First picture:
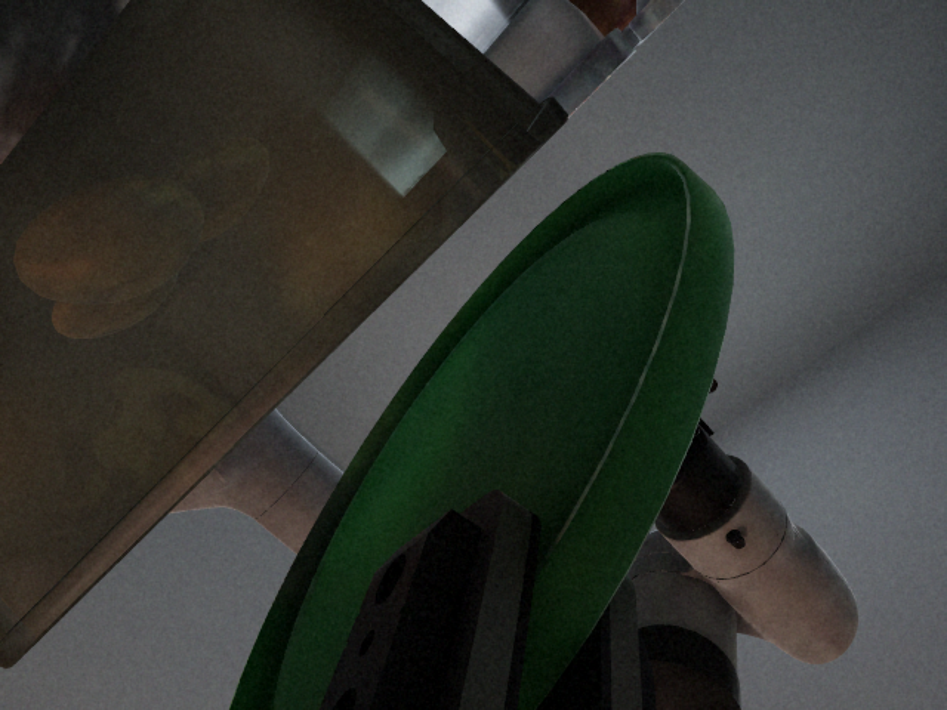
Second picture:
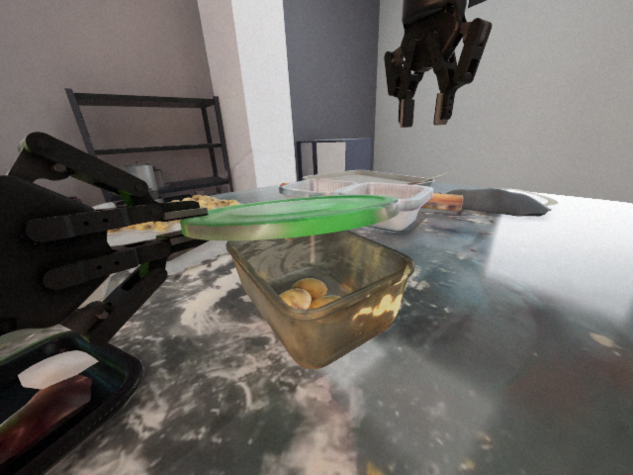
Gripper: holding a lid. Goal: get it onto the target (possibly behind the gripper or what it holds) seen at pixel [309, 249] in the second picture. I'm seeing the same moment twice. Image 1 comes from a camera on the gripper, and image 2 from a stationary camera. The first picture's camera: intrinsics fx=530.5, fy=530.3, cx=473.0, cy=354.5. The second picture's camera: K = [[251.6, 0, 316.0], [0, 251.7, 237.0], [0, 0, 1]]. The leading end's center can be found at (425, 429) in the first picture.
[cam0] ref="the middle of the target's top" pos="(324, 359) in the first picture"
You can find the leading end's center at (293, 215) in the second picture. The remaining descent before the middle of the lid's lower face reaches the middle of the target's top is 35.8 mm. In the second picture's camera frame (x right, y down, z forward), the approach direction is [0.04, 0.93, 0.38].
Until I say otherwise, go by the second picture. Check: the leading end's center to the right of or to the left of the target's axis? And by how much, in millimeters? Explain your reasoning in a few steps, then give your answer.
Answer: Leading end at (293, 215), target at (309, 249)
Gap along the axis ≈ 35.8 mm
Pushed straight on, it lands at (296, 248)
Its miss has a component of 12.7 px to the left
Scale that way ≈ 0.97 px/mm
Offset = 12.7 / 0.97 = 13.1 mm
=> 13.1 mm left

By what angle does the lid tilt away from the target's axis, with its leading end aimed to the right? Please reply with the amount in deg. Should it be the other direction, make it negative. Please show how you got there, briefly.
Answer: Leading end at (293, 215)
10 mm back along its center line: (292, 205)
If it were straight, that would be at (293, 205)
The difference has a component of 0.3 px to the left
At about 1.03 px/mm, that's 0.3 / 1.03 = 0.3 mm
Its rear end leans asin(0.3 / 10) = 2° that way, so its leading end points to the right
=> 2

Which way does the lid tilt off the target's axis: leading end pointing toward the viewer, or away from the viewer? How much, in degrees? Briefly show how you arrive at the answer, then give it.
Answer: If it were straight, the lid would be seen about 73° from end-on
It's seen about 83° from end-on
Its rear end leans 83 - 73 = 10° away from the viewer, so its leading end points toward the viewer
=> 10° toward

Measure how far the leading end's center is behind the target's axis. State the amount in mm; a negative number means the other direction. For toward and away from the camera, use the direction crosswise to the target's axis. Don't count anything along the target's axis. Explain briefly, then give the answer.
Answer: The second picture: leading end at (293, 215), target at (309, 249)
The first picture: leading end at (425, 429), target at (324, 359)
Let g be the gap along the axis, d the offset away from the second picture's camera, and s the offset to the right in the second picture
s ≈ -13.1 mm
In the second picture it looks 33.9 mm out along the axis: 0.91 g + 0.42 d + 0.01 s = 33.9
In the first picture it looks -5.4 mm across the axis (down is positive): -0.99 d + 0.13 s = -5.4
Solving: g = 35.7 mm, d = 3.7 mm
=> 3.7
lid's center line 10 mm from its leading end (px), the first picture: (452, 447)
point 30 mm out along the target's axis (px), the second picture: (307, 221)
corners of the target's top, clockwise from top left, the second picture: (220, 239), (315, 216), (428, 262), (294, 326)
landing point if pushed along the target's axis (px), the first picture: (337, 346)
